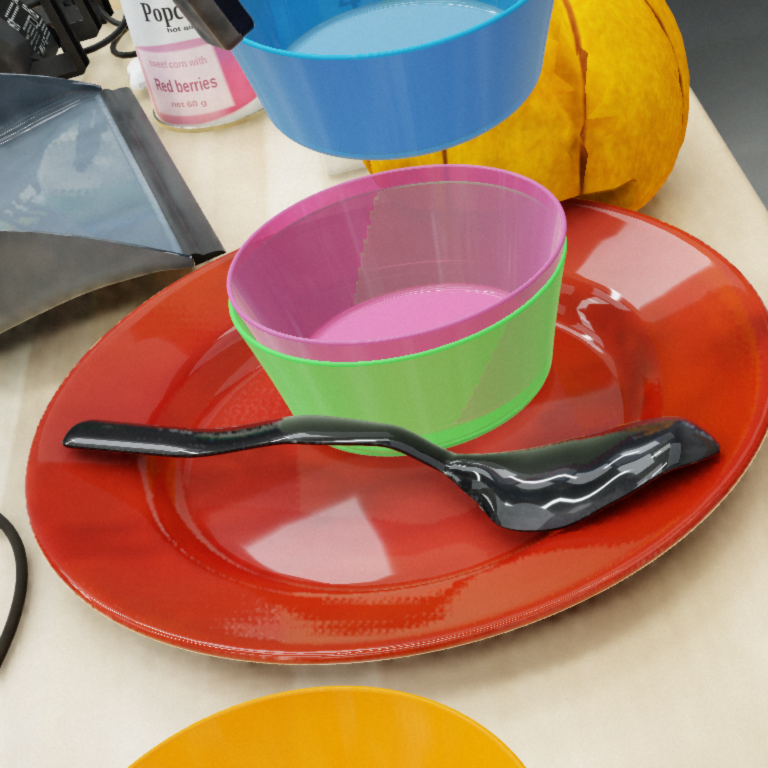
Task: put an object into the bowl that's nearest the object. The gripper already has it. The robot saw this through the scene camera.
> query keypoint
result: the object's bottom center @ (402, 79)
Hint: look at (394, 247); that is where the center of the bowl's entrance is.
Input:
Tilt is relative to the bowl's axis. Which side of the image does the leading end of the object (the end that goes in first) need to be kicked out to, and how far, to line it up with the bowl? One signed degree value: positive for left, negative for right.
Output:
-2°
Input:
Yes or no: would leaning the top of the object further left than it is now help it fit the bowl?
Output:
yes
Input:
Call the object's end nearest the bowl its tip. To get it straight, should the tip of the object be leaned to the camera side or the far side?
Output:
Lean it 10° to the camera side.
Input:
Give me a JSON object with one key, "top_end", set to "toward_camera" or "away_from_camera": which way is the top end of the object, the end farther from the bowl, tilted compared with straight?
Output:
{"top_end": "toward_camera"}
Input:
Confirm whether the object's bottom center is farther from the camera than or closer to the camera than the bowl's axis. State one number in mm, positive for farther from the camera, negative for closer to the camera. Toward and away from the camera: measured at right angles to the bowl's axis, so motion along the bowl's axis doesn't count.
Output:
29.1
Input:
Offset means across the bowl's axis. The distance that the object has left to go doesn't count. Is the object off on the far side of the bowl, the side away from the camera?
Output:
Yes
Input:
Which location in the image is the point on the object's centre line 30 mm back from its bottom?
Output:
(389, 3)
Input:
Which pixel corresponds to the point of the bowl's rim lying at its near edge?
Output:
(412, 336)
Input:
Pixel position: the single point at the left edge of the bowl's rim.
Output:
(232, 284)
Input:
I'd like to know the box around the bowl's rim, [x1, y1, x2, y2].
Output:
[234, 165, 561, 343]
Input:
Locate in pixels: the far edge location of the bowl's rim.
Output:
(380, 173)
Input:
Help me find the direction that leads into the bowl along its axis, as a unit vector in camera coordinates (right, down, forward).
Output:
[0.20, 0.80, 0.56]
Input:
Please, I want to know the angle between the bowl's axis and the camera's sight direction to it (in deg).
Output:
61°
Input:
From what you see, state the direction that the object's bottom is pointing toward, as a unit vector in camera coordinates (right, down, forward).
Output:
[0.15, 0.70, 0.69]
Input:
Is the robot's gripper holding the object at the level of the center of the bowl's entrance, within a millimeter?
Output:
No
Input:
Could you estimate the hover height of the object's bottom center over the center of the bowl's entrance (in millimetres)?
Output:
47.4 mm
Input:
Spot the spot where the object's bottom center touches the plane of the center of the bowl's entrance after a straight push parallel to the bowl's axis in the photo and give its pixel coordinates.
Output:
(428, 199)
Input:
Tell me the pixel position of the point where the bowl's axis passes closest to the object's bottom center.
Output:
(366, 124)
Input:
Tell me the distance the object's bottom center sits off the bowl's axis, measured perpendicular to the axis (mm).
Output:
32.8 mm
